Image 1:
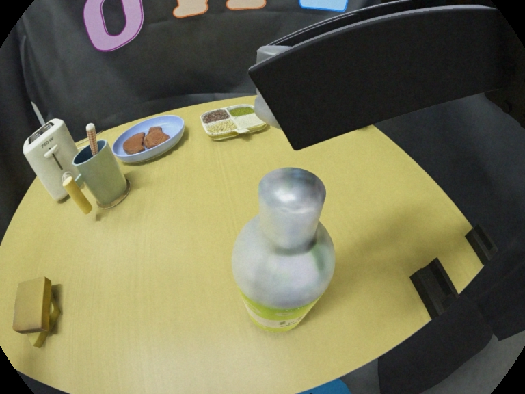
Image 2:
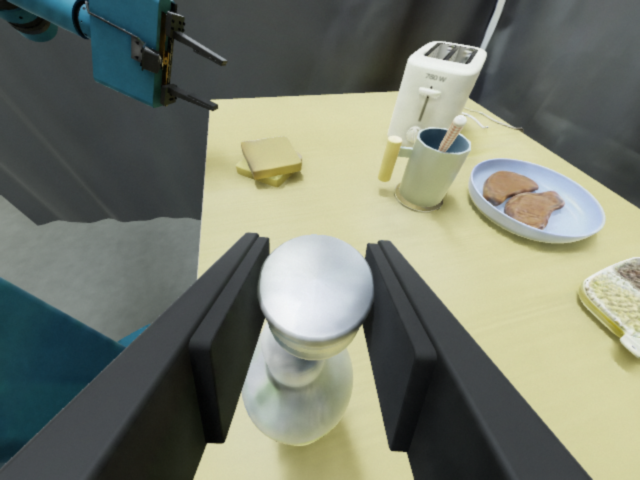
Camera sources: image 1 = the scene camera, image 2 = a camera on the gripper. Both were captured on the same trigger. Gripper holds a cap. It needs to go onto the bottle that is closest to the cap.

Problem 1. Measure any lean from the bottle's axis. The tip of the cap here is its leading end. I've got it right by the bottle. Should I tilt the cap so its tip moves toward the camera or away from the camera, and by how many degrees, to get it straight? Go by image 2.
Tip toward the camera, 5°
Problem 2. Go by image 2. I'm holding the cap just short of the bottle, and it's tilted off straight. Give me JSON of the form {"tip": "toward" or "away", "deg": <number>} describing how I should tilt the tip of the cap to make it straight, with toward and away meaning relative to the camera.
{"tip": "toward", "deg": 5}
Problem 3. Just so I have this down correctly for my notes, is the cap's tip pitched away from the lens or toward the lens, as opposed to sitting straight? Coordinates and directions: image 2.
Away
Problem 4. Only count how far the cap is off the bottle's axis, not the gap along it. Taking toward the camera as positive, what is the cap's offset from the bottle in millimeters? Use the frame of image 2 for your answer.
0.9 mm
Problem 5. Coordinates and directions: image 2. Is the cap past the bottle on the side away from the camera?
No
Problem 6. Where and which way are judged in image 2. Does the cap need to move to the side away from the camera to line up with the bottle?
Yes
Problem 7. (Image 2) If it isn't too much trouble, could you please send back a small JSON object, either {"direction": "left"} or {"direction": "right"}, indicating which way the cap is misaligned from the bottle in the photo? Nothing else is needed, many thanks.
{"direction": "right"}
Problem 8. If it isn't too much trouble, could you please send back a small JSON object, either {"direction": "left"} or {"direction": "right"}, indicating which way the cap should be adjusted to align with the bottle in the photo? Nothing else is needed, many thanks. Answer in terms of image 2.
{"direction": "left"}
